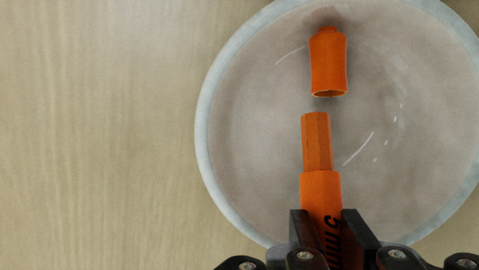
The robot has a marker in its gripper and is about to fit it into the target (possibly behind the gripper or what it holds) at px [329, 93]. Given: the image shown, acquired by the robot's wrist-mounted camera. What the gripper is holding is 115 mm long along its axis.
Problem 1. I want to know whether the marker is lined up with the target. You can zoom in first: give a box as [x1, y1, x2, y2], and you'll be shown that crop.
[250, 50, 400, 200]
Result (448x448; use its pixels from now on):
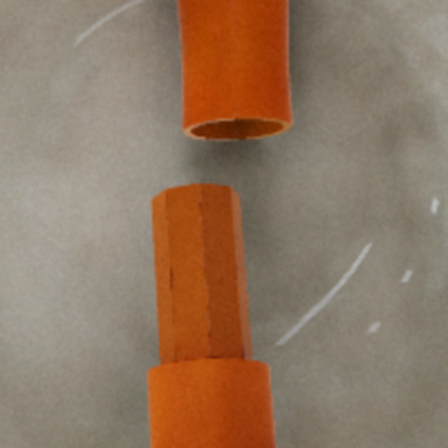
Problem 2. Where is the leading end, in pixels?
(195, 197)
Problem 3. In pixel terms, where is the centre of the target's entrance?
(236, 129)
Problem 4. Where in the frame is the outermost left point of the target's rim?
(190, 131)
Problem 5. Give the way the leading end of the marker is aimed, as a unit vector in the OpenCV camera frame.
[-0.01, -0.96, 0.29]
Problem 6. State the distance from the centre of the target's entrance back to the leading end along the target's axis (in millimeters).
12.6 mm
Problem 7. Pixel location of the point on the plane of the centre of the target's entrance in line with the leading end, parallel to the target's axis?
(192, 117)
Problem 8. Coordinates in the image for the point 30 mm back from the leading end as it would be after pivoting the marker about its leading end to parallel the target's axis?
(200, 393)
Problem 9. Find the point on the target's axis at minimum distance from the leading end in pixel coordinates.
(239, 205)
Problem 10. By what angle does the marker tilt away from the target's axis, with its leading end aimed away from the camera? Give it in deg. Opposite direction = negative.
10.2
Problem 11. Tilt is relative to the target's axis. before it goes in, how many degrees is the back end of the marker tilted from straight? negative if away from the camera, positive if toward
+10.2°
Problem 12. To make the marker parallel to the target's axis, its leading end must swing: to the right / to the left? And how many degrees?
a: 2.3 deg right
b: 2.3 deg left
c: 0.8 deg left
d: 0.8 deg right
a
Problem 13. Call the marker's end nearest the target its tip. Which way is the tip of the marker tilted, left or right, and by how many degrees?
Left, 2.3 degrees
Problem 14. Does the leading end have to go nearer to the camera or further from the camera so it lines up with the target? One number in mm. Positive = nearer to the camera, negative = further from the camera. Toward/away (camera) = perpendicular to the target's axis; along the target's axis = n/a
-10.3
